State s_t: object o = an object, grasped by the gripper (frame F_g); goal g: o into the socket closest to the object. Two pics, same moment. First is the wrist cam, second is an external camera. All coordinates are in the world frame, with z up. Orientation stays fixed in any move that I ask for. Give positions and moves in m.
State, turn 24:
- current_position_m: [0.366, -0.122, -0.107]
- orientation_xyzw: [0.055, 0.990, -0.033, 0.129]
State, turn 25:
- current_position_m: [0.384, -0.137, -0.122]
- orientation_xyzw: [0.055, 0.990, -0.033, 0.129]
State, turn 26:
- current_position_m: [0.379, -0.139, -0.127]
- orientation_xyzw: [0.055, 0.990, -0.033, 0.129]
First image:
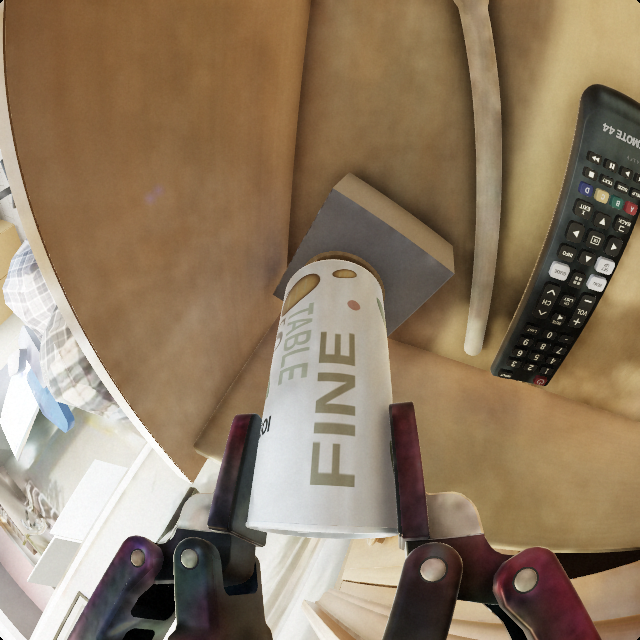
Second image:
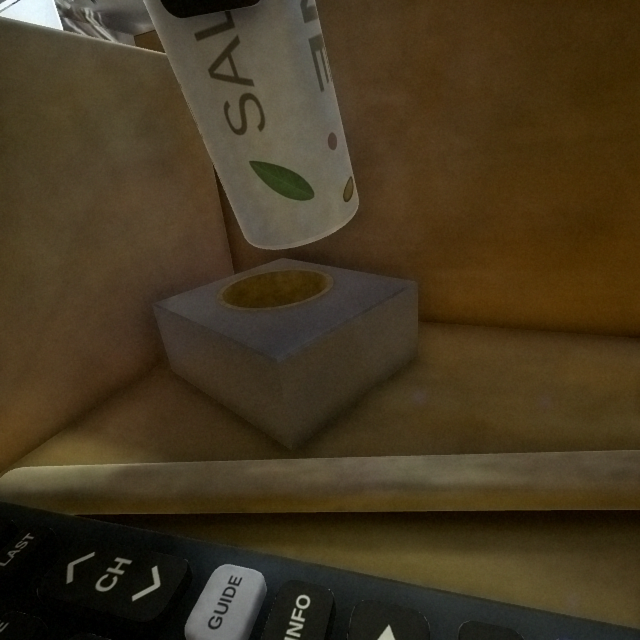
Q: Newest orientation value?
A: [0.055, 0.990, -0.033, 0.129]
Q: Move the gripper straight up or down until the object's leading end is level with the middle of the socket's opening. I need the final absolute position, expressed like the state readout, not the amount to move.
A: [0.379, -0.139, -0.152]
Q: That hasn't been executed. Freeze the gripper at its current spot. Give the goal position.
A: [0.379, -0.139, -0.127]
